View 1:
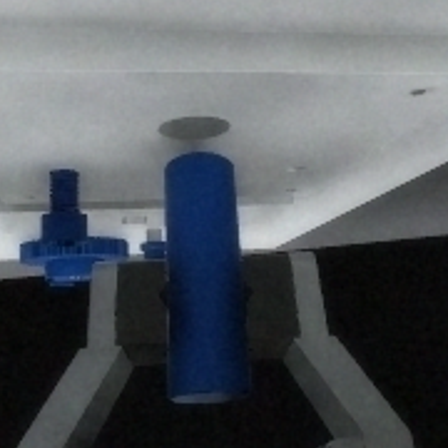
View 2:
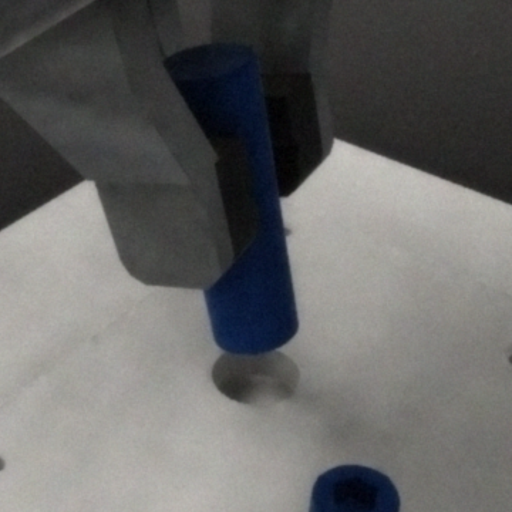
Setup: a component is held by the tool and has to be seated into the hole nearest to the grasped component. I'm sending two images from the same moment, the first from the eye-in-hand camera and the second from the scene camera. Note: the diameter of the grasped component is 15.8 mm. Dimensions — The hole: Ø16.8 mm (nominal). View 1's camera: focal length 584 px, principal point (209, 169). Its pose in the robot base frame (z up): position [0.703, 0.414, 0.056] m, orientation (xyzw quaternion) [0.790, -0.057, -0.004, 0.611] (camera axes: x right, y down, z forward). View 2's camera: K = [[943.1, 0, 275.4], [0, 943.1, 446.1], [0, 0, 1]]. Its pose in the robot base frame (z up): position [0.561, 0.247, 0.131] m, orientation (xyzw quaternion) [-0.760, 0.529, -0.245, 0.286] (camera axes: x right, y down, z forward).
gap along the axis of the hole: 9.7 mm
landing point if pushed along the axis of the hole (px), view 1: (196, 127)
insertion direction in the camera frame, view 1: [-0.06, -0.97, 0.25]
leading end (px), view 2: (256, 331)
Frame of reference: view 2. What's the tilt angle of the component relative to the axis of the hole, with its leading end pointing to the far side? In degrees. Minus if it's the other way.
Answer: -5
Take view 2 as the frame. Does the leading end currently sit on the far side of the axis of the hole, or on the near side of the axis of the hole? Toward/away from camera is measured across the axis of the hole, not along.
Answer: far side
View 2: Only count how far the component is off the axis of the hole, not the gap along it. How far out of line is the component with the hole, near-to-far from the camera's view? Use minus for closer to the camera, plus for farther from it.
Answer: +0.8 mm
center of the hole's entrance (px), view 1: (194, 129)
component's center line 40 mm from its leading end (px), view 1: (208, 349)
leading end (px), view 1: (199, 168)
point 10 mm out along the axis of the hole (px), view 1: (196, 170)
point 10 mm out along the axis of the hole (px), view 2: (259, 333)
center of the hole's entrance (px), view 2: (256, 374)
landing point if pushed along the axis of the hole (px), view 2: (253, 371)
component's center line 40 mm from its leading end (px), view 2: (216, 119)
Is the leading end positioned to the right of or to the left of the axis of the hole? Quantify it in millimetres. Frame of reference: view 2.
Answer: left, 0.6 mm
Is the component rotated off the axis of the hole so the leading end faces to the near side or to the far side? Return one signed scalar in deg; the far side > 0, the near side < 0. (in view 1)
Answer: 13
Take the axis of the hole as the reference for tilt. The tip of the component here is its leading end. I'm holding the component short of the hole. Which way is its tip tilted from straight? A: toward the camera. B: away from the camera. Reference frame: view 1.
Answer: B
